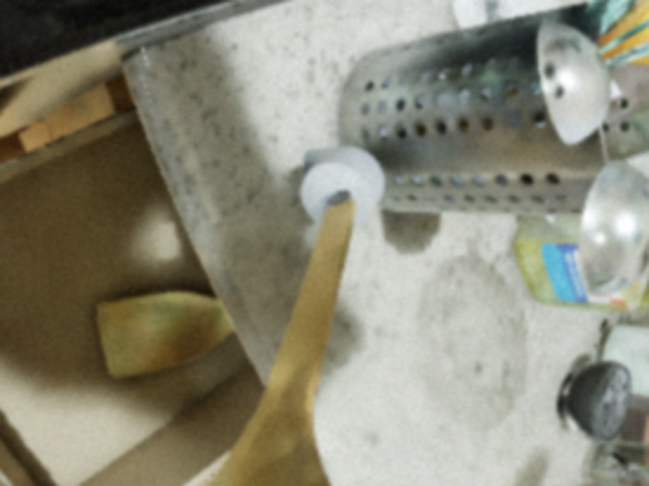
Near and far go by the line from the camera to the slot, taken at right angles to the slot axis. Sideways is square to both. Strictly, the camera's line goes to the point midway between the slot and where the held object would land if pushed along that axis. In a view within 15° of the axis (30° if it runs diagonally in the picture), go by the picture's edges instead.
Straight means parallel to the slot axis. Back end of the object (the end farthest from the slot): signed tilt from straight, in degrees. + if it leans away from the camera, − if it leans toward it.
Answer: -14°
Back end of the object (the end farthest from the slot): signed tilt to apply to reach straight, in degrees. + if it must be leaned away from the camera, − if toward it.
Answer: 14°
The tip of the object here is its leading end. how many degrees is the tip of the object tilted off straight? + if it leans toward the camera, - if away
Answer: -14°
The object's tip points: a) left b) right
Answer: a
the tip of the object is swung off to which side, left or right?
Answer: left
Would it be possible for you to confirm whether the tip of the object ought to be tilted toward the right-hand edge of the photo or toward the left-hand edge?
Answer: It ought to be tilted toward the right-hand edge.
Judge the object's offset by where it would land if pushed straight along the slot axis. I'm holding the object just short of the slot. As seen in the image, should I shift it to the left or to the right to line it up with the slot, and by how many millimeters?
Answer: To the left, 5.6 mm
